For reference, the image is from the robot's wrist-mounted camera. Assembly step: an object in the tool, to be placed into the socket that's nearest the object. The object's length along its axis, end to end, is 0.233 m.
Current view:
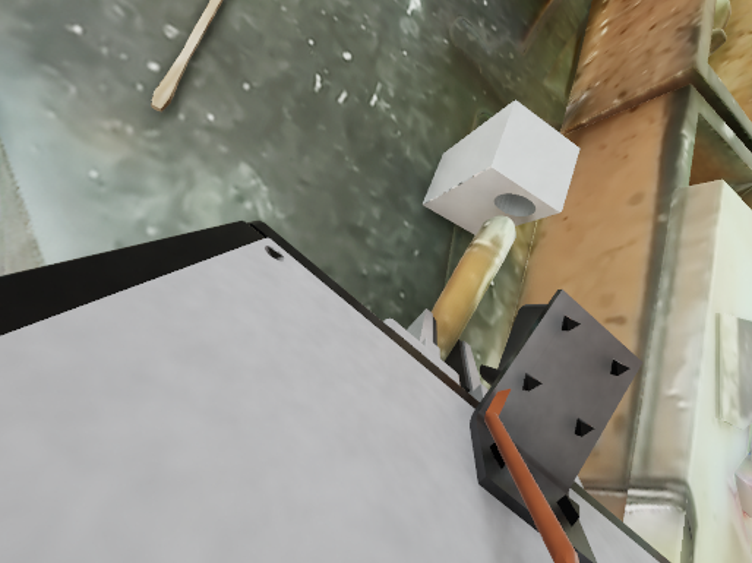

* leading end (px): [504, 221]
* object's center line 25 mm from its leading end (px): [482, 259]
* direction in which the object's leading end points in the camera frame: [0.50, -0.81, 0.30]
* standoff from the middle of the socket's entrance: 11.6 mm
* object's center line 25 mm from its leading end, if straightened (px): [490, 263]
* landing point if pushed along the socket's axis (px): [510, 202]
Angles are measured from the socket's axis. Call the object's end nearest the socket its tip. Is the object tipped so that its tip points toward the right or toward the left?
Its tip points toward the right.
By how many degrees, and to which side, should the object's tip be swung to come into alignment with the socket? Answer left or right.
10 degrees, left
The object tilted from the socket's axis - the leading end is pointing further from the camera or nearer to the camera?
further
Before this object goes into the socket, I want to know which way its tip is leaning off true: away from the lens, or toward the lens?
Away from the lens
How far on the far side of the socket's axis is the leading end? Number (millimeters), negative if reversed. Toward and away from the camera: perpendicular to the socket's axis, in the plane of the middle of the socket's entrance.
-1.8
